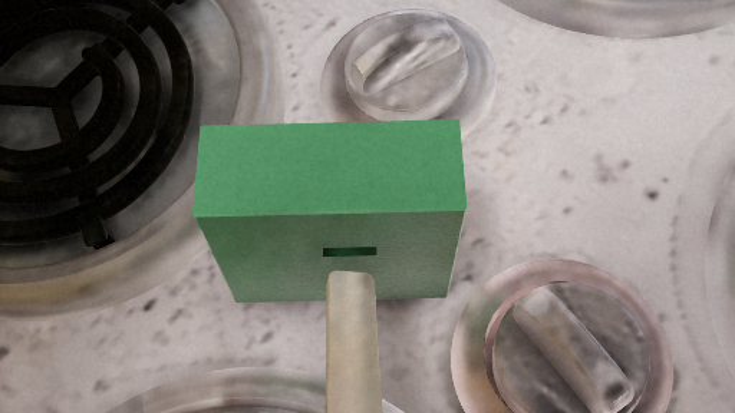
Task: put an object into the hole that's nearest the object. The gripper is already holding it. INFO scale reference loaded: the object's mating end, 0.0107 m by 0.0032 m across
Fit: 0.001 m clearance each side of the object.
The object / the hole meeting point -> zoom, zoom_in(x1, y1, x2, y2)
zoom_in(260, 173, 500, 413)
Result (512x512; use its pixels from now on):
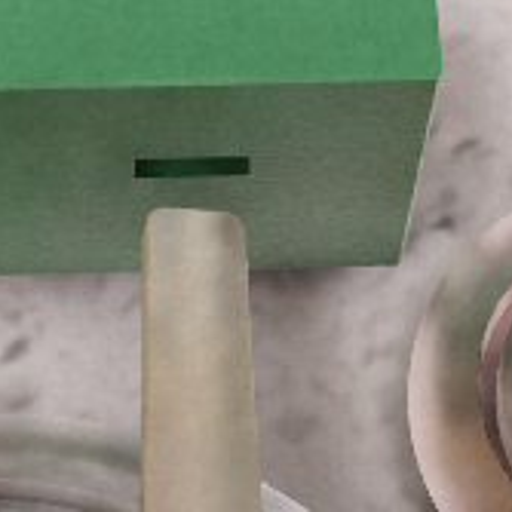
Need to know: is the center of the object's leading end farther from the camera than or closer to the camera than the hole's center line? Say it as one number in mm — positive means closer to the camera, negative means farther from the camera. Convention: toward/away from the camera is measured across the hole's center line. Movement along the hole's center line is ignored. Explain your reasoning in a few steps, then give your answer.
Leading end at [193, 216], hole at [191, 167]
Gap along the axis ≈ 6.6 mm
Pushed straight in, it lands at [193, 158]
Its miss has a component of 8.8 px closer to the camera
Scale that way ≈ 3.72 px/mm
Offset = 8.8 / 3.72 = 2.4 mm
=> +2.4
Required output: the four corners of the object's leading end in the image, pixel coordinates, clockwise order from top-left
[147, 206], [244, 212], [239, 226], [143, 220]
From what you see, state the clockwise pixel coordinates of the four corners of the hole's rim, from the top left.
[130, 159], [249, 156], [249, 175], [134, 178]
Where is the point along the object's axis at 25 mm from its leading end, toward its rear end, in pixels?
[193, 447]
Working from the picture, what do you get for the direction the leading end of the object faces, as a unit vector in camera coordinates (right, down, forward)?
[-0.01, -0.85, 0.52]
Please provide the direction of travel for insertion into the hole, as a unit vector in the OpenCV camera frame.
[-0.02, -0.89, 0.45]
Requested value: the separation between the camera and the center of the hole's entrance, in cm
18.1 cm
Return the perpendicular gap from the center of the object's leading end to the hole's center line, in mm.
2.4 mm
